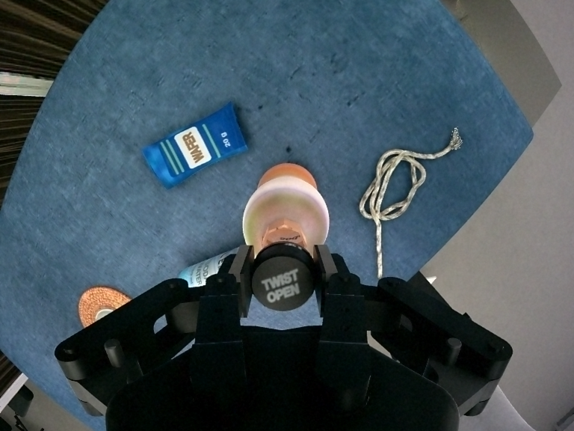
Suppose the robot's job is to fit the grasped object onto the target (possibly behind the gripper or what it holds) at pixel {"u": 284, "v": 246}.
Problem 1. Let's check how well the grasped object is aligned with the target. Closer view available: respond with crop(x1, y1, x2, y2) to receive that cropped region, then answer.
crop(240, 190, 350, 300)
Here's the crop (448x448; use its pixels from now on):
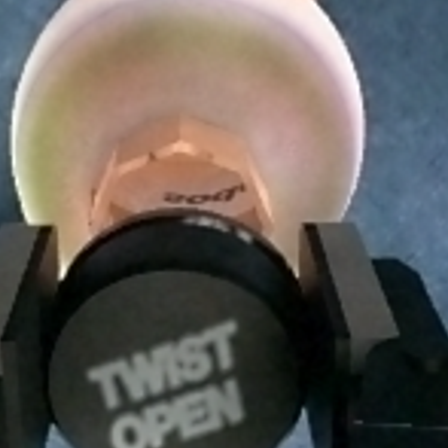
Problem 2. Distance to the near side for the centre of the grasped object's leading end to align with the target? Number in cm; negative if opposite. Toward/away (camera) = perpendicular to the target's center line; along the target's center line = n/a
0.30
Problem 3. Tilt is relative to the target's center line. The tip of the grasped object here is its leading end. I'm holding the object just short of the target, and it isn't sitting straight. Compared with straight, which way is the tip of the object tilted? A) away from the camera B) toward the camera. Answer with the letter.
A
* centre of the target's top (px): [181, 228]
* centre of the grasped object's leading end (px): [179, 328]
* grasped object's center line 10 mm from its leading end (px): [178, 361]
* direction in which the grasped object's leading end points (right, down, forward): [0.00, -0.23, 0.97]
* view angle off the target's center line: 22°
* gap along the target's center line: 2.69 cm
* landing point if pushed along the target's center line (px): [180, 247]
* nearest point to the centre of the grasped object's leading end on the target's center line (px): [180, 307]
